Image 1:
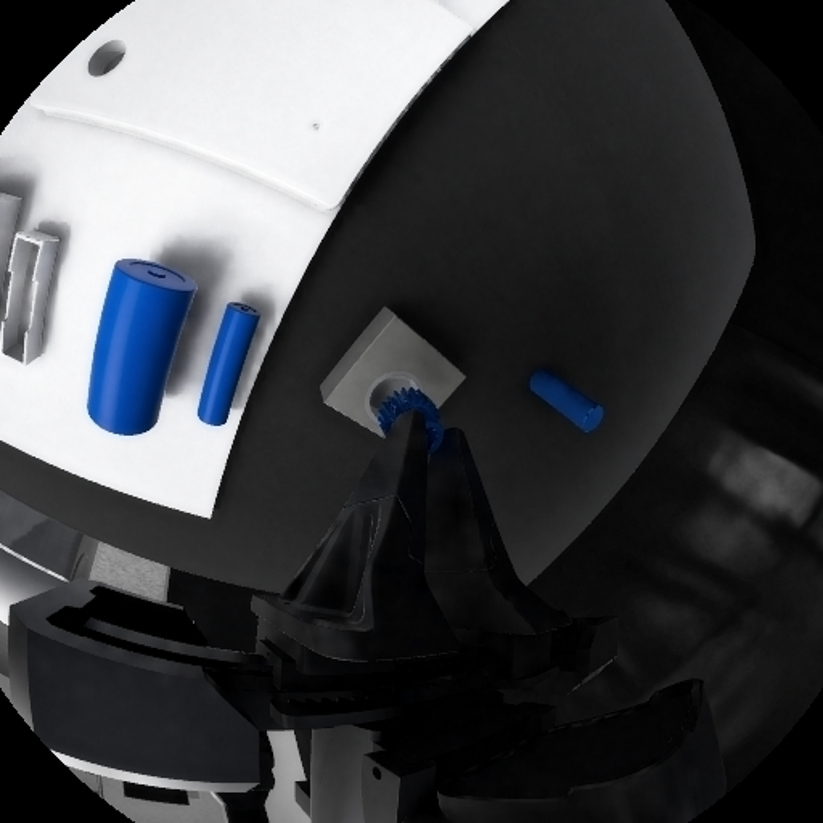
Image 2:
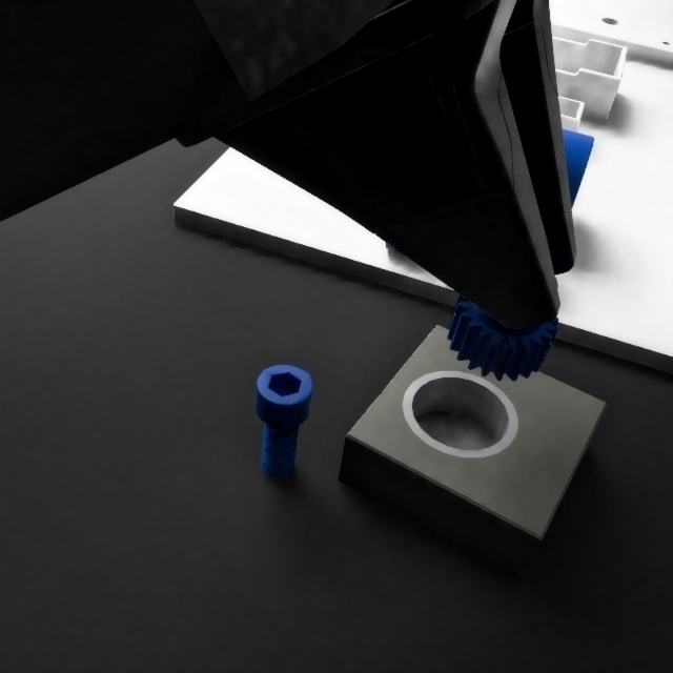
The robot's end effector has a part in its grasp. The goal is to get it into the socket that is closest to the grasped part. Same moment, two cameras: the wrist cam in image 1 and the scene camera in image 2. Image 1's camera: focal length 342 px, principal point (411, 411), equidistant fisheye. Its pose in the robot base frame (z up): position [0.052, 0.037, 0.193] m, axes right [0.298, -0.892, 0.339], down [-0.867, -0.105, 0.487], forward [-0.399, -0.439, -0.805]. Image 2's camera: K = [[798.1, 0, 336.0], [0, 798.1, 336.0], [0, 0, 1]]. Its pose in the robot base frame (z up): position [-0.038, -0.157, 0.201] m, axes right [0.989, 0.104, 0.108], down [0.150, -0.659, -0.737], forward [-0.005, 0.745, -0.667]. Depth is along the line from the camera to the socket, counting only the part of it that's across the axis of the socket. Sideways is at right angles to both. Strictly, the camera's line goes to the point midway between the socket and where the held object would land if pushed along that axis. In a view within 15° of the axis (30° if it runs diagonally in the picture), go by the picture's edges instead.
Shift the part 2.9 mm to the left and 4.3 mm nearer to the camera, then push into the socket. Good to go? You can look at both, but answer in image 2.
Yes. It's already straight, so go ahead.
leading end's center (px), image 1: (404, 412)
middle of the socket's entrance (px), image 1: (394, 399)
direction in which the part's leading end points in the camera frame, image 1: [-0.37, -0.46, 0.81]
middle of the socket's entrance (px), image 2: (460, 412)
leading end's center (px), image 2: (495, 345)
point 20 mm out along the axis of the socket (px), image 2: (479, 351)
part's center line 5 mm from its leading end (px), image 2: (501, 329)
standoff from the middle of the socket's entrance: 19.4 mm
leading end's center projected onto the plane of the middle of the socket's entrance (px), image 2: (476, 403)
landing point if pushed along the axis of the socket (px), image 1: (390, 390)
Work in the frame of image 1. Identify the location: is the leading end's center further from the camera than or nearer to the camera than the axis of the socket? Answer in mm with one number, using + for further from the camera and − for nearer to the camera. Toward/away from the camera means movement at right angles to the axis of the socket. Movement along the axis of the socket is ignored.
-5.2
